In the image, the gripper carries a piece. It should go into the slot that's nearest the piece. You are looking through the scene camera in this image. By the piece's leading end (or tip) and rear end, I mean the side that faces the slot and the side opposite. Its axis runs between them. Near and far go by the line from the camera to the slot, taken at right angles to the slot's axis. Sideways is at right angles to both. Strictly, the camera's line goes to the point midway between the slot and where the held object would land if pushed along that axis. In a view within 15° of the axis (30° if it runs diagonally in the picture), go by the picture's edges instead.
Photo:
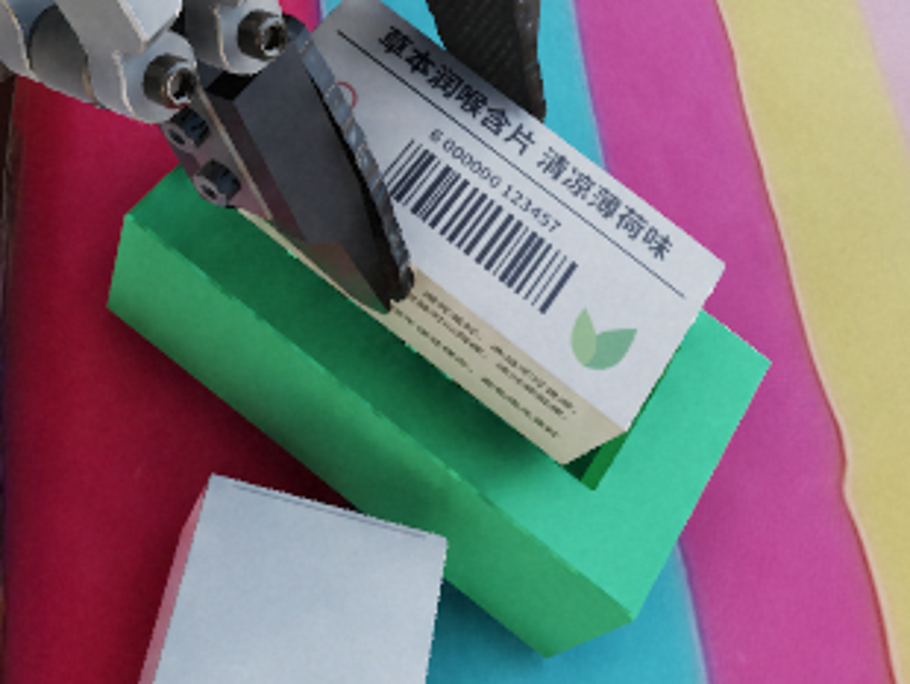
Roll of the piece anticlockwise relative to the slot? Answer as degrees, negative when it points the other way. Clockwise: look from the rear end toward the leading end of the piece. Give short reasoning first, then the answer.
Across its leading end, its midline runs from (269,122) to (612,388)
Matched to the slot, that would run from (271,120) to (610,390)
So it's rolled about 1° anticlockwise
So: +1
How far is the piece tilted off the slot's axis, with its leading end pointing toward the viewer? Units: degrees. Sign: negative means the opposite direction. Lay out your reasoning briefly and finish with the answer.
Leading end at (438,253)
20 mm back along its center line: (472,209)
If it were straight, that would be at (476,199)
The difference has a component of 10.4 px toward the viewer
At about 5.33 px/mm, that's 10.4 / 5.33 = 2.0 mm
Its rear end leans asin(2.0 / 20) = 6° that way, so its leading end points away from the viewer
So: -6
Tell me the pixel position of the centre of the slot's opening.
(468,282)
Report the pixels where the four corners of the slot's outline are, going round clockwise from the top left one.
(357,94), (683,344), (594,494), (241,216)
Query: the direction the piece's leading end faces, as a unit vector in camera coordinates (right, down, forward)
[-0.25, 0.43, 0.87]
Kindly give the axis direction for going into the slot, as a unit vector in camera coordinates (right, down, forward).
[-0.29, 0.50, 0.82]
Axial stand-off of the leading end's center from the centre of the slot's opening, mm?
6.5 mm
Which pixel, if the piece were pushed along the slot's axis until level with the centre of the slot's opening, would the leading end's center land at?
(427,269)
